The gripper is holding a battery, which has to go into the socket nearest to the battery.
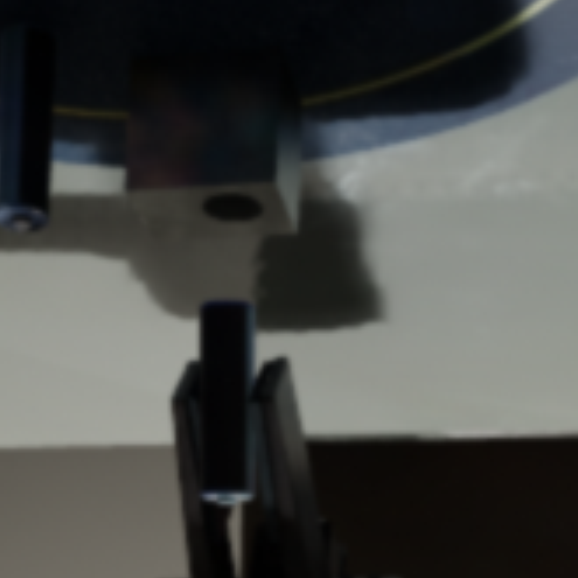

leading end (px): (227, 304)
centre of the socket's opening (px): (232, 207)
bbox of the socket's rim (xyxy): [202, 193, 263, 221]
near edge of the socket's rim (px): (233, 193)
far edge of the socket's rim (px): (232, 221)
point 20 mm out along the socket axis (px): (229, 281)
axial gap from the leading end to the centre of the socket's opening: 27.2 mm
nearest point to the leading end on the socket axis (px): (228, 308)
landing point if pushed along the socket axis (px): (232, 203)
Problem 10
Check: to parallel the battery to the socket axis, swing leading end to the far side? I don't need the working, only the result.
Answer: yes
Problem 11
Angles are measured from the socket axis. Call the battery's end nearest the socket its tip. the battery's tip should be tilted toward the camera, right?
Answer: no
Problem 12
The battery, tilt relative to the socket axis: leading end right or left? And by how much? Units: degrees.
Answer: left, 3°
